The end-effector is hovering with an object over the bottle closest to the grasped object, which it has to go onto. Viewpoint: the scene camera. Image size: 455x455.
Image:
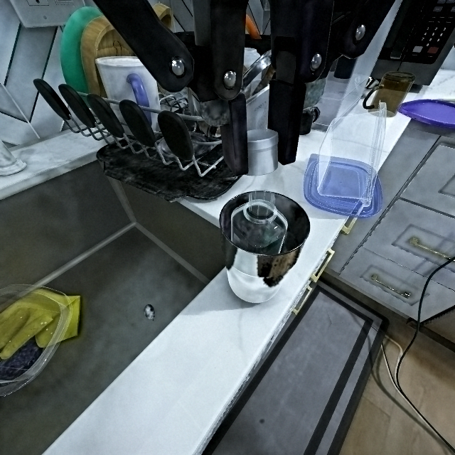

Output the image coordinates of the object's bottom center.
[258, 167]

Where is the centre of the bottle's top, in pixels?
[262, 196]

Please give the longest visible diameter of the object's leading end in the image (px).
40 px

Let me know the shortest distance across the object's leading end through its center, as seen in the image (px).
15 px

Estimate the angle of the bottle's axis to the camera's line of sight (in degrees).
51°

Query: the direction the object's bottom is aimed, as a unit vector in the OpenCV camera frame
[0.15, 0.78, 0.60]

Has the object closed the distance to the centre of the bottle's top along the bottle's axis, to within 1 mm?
no

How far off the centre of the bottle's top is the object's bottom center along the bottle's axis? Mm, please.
22.8 mm

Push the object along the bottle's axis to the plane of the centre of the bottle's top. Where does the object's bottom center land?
[254, 197]

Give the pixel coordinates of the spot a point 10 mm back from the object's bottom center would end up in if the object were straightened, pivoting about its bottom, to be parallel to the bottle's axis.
[259, 151]

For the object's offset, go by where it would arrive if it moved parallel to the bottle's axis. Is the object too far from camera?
No

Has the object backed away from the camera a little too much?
No

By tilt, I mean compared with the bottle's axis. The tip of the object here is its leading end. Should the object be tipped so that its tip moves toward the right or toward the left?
Its tip should move toward the left.

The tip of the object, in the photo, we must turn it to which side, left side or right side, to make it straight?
left

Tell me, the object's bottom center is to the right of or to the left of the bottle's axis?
left

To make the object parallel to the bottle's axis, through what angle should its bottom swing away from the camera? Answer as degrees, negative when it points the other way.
8

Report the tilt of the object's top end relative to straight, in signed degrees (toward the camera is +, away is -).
-8°
